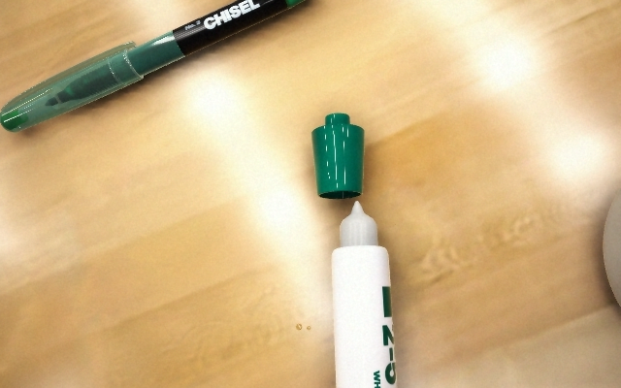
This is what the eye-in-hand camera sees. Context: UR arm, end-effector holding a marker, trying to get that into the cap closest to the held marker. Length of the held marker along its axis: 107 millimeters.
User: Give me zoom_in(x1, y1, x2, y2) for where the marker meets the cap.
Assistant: zoom_in(280, 160, 490, 370)
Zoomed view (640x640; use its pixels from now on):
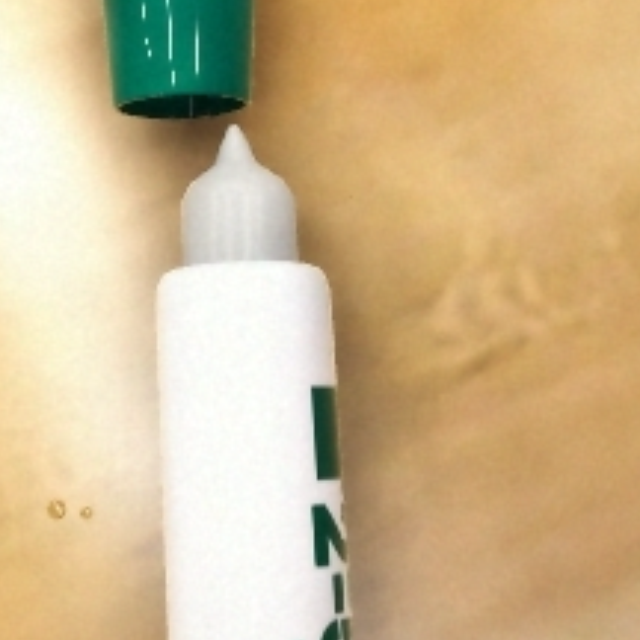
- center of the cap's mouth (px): (182, 107)
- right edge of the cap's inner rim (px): (245, 104)
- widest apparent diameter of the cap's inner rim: 126 px
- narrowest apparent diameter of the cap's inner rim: 23 px
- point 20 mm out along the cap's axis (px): (188, 292)
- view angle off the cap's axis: 79°
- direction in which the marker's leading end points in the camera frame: [-0.03, -0.97, 0.23]
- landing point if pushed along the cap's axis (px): (232, 94)
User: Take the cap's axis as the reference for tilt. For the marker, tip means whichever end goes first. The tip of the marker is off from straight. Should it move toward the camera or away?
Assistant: toward
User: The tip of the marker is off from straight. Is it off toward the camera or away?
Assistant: away
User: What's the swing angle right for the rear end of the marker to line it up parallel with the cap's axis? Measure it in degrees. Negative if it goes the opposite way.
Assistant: 0
